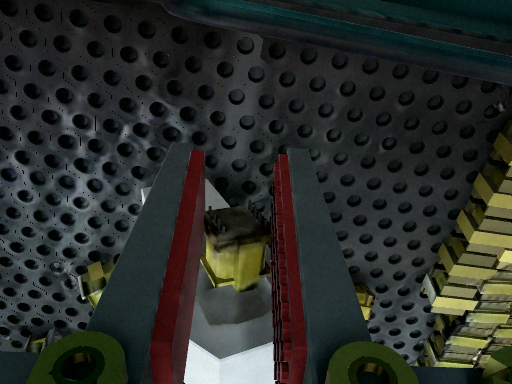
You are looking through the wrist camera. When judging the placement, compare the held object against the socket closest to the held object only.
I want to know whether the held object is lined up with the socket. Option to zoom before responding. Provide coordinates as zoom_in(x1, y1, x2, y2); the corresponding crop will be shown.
zoom_in(100, 130, 350, 380)
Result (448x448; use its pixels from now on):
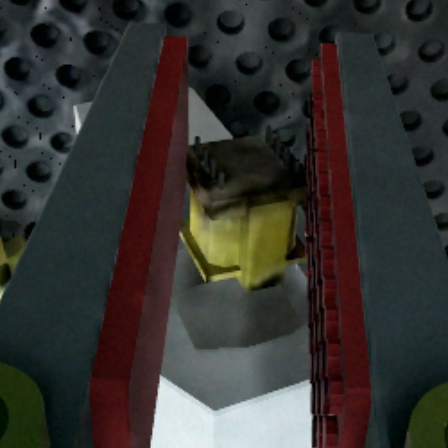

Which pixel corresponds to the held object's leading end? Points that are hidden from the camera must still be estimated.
x=241, y=251

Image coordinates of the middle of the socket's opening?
x=239, y=286

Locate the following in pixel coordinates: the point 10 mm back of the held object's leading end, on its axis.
x=244, y=190

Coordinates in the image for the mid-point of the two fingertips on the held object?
x=247, y=117

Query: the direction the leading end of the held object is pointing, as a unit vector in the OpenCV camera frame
[-0.06, 0.89, 0.45]

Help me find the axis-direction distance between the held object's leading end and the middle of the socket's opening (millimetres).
12.3

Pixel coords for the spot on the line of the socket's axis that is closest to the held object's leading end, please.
x=240, y=225

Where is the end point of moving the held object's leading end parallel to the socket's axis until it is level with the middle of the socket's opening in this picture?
x=239, y=312

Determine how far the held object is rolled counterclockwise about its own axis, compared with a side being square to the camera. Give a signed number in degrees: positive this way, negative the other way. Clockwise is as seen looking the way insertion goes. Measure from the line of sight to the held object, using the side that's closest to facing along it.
22

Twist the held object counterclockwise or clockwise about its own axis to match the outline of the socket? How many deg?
2° counterclockwise

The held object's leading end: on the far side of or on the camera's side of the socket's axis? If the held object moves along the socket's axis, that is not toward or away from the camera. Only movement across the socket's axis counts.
camera's side

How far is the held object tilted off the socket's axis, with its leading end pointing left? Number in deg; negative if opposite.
1

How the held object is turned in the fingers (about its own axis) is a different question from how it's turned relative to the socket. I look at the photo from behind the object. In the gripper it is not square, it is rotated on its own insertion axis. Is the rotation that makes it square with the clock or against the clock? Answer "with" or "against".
with

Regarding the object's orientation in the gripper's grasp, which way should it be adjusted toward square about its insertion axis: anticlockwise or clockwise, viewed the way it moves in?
Clockwise

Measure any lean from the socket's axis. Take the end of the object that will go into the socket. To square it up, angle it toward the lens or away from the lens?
Away from the lens

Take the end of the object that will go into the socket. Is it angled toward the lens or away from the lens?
Toward the lens
